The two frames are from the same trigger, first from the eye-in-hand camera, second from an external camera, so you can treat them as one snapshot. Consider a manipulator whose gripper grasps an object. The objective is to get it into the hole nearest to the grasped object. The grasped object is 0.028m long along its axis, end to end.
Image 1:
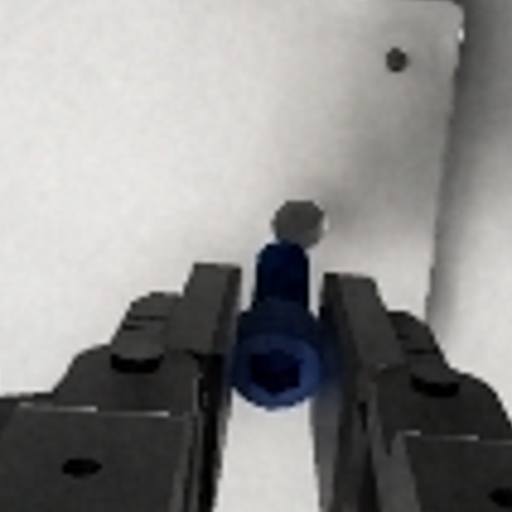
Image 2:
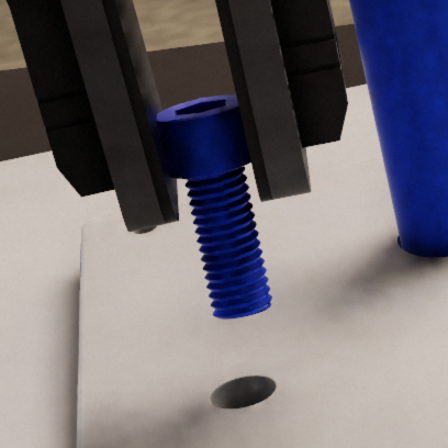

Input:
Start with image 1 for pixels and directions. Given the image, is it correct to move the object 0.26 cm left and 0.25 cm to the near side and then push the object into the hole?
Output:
Not yet. That move goes the wrong way. Tilt the object's back end 11° to the near side, pivoting on its leading end. Shift the object 0.26 cm right and 0.25 cm to the near side. Then guide it straight in.
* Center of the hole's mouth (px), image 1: (299, 224)
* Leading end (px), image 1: (283, 260)
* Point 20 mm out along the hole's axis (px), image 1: (300, 268)
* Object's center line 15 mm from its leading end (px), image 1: (279, 315)
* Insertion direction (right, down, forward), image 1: [-0.01, -0.24, 0.97]
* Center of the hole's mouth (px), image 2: (242, 391)
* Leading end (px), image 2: (243, 310)
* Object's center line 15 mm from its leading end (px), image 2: (220, 202)
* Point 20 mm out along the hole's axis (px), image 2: (210, 258)
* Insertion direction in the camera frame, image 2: [0.22, 0.87, 0.44]
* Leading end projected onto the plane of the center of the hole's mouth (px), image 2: (259, 379)
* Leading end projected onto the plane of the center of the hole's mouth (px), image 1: (283, 238)

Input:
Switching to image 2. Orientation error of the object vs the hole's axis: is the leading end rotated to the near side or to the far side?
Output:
Near side

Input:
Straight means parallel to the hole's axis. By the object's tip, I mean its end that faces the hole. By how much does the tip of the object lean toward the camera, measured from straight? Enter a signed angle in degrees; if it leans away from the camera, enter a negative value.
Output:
11°
